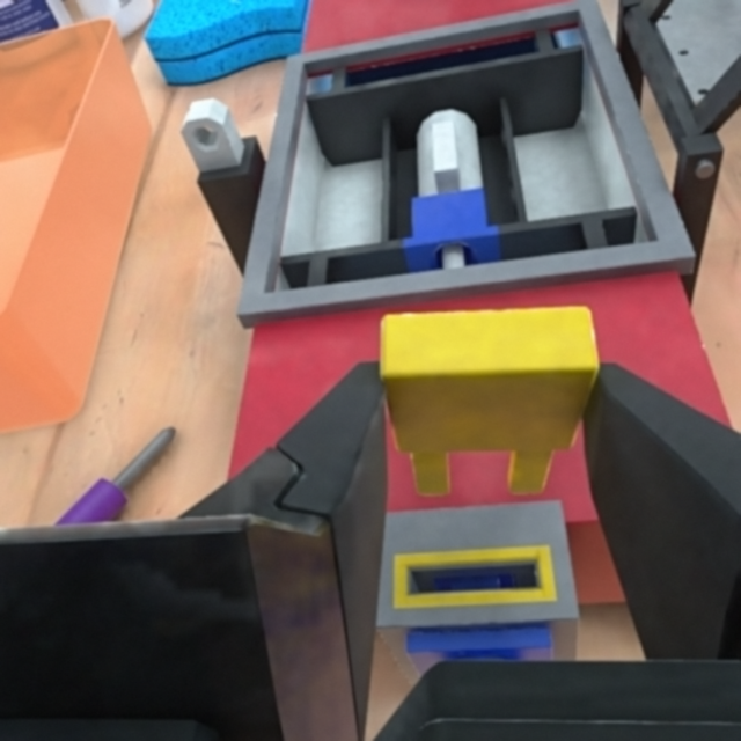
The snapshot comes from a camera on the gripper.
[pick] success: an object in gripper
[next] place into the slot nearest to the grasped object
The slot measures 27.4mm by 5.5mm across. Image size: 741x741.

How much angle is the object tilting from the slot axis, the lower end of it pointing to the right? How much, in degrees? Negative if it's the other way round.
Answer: -4
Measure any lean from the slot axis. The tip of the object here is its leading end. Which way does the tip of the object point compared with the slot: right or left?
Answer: Left
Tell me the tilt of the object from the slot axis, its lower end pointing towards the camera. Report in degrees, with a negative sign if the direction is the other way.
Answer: -9
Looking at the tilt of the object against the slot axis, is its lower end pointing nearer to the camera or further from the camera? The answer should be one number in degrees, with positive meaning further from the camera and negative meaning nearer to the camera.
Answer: 9
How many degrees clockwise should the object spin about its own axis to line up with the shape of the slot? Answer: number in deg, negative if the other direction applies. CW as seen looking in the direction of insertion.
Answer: -1
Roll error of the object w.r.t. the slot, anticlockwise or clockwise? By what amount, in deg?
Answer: clockwise, 1°
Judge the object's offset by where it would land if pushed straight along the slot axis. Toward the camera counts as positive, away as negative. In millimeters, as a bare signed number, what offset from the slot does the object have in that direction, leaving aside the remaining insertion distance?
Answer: -14.1
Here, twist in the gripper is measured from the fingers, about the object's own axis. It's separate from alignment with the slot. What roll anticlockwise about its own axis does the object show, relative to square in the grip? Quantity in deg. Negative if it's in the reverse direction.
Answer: -1
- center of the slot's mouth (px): [471, 576]
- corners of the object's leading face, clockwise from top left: [421, 486], [535, 484], [537, 495], [421, 497]
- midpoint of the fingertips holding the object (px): [482, 393]
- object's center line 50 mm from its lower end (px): [484, 377]
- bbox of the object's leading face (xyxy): [421, 484, 537, 497]
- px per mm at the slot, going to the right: 4.7
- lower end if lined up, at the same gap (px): [466, 556]
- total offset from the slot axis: 15.0 mm
